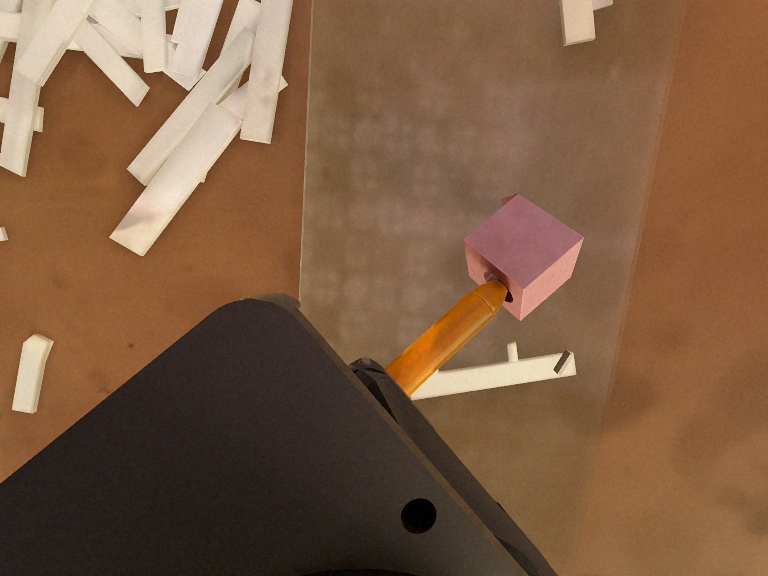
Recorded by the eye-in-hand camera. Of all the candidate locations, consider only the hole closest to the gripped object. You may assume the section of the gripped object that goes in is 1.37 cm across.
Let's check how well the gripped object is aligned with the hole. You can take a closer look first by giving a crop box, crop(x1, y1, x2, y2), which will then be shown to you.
crop(370, 220, 540, 390)
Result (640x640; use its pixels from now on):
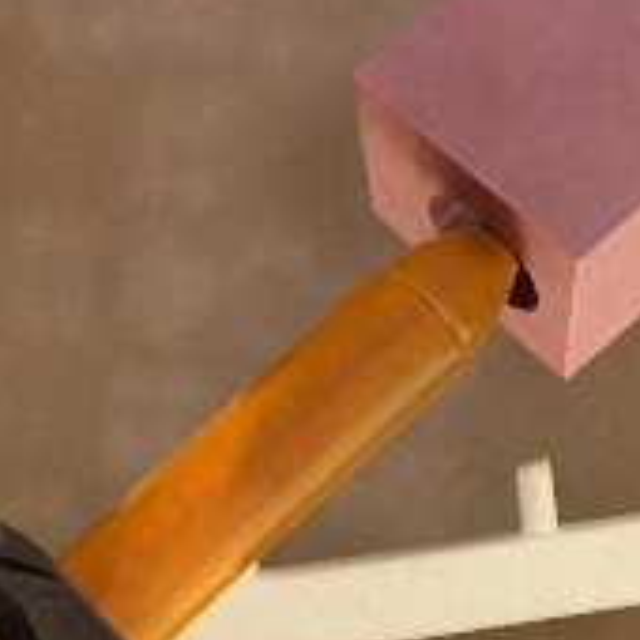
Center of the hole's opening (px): (482, 253)
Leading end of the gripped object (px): (493, 248)
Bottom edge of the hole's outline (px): (534, 310)
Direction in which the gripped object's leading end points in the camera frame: [0.75, -0.65, 0.14]
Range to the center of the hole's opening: 16.4 cm

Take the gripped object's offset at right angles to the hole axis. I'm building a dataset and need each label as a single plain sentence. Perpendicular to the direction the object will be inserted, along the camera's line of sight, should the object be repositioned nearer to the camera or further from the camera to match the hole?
It should be repositioned further from the camera.

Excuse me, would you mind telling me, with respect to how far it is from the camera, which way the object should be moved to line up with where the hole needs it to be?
Farther from the camera

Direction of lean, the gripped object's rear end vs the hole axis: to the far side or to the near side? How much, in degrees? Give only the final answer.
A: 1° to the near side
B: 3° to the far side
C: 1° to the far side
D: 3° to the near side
D

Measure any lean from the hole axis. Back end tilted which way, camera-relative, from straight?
Toward the camera.

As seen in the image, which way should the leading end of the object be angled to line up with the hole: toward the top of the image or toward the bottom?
bottom

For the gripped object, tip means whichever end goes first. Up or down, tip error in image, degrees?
Up 2°
